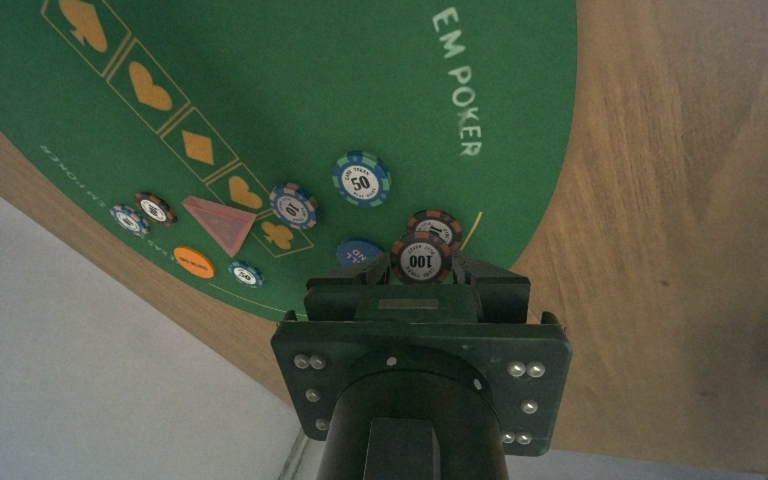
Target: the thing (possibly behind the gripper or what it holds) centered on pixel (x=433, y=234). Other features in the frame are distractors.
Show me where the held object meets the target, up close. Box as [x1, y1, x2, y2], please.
[340, 170, 480, 310]
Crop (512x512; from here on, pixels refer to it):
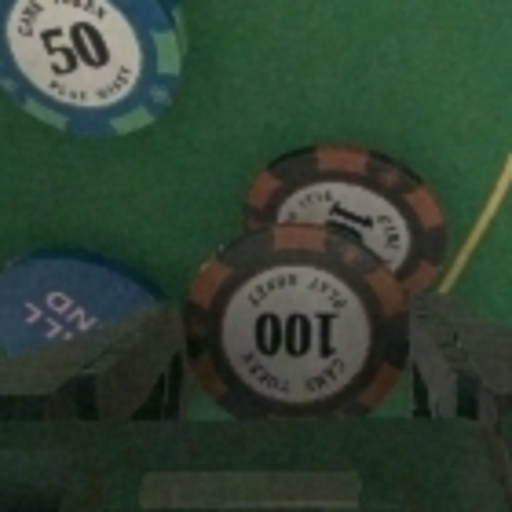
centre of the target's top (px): (341, 235)
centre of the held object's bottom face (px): (295, 328)
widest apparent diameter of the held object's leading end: 226 px
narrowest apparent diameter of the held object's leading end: 209 px
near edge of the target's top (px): (365, 156)
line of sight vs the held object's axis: 21°
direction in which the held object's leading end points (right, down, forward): [0.14, -0.30, 0.94]
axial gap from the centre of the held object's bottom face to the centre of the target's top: 26 mm
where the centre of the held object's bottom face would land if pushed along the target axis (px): (325, 233)

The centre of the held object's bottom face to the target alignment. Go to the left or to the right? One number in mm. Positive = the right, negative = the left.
+3

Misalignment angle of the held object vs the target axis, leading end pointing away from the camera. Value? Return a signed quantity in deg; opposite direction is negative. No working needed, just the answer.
+26

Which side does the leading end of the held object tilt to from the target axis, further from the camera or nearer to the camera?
further

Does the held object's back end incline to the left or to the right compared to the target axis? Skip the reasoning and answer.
right
